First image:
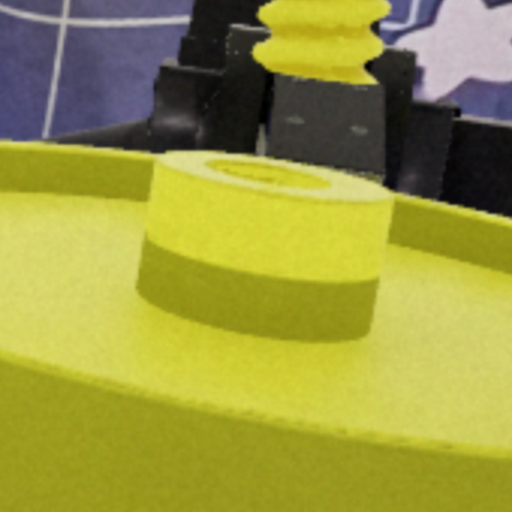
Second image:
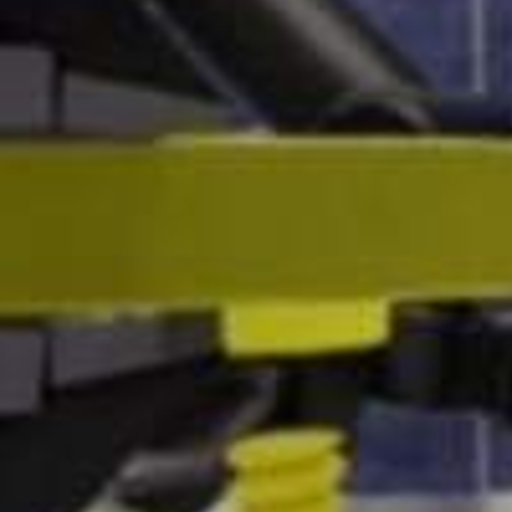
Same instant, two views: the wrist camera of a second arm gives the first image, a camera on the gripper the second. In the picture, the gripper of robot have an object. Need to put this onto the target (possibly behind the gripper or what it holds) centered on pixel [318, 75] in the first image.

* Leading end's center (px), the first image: (273, 174)
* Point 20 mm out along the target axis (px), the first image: (300, 185)
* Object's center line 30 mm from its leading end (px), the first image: (245, 338)
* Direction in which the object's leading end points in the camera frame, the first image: [0.13, -0.98, -0.16]
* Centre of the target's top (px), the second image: (288, 440)
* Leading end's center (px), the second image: (281, 343)
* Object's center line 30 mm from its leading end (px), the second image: (284, 195)
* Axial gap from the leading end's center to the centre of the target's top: 17.8 mm
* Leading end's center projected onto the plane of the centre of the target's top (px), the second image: (278, 434)
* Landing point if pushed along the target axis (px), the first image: (288, 73)
